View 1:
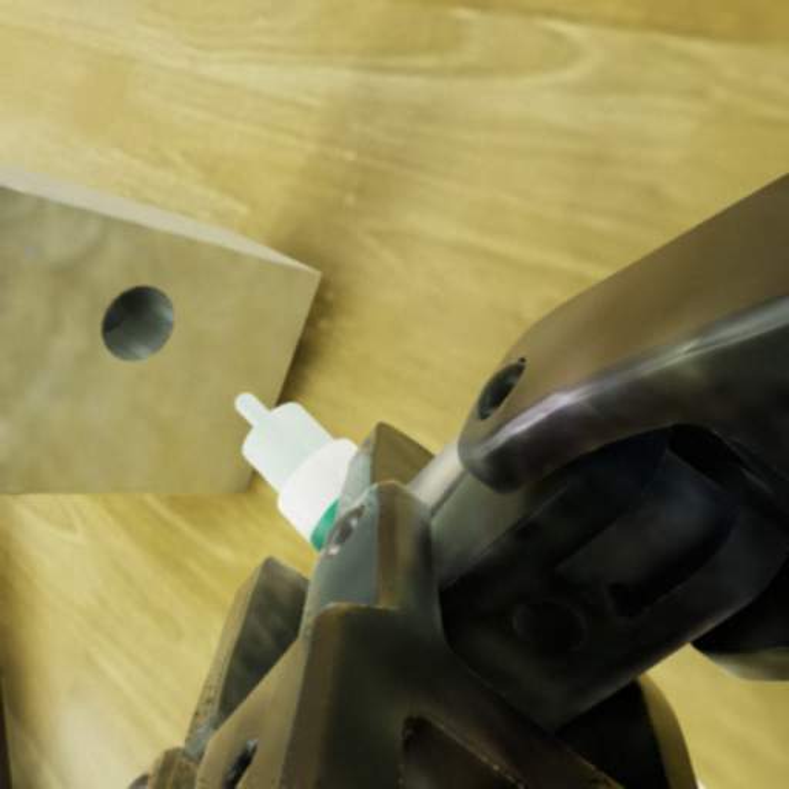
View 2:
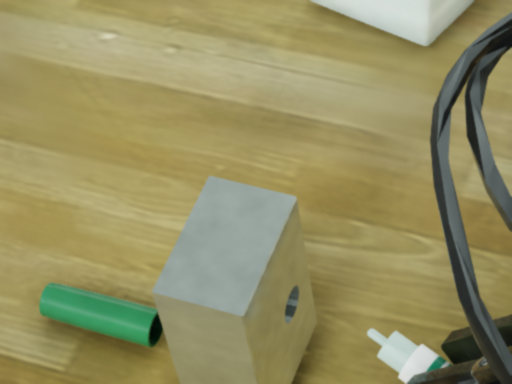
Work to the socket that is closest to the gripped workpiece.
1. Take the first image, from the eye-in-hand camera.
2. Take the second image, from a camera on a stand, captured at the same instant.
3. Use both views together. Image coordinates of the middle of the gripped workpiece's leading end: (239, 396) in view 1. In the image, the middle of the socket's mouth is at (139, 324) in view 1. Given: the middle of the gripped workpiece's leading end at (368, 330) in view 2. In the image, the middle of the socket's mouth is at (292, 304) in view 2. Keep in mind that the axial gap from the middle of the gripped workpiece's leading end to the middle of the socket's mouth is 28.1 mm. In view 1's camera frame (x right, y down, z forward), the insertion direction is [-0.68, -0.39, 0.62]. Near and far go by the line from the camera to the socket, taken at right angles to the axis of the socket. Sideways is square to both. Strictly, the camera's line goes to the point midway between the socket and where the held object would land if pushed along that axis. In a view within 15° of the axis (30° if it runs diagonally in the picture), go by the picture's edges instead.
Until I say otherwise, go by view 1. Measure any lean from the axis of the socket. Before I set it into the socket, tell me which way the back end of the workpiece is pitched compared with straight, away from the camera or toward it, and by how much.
Away from the camera by 18°
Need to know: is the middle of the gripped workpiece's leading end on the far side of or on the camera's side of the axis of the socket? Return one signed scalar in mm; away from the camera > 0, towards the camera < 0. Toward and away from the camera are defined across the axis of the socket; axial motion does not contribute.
2.1
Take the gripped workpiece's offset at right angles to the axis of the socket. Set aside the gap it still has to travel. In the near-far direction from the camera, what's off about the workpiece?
It's too far from the camera.
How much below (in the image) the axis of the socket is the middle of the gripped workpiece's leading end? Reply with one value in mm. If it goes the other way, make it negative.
0.6
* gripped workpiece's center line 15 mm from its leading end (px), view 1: (303, 463)
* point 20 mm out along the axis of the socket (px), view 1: (203, 367)
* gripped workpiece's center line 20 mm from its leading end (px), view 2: (415, 364)
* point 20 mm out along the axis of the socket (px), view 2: (346, 318)
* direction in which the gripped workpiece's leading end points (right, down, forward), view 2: [-0.79, -0.56, 0.26]
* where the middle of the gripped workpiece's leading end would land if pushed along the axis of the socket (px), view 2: (291, 310)
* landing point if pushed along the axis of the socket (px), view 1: (145, 333)
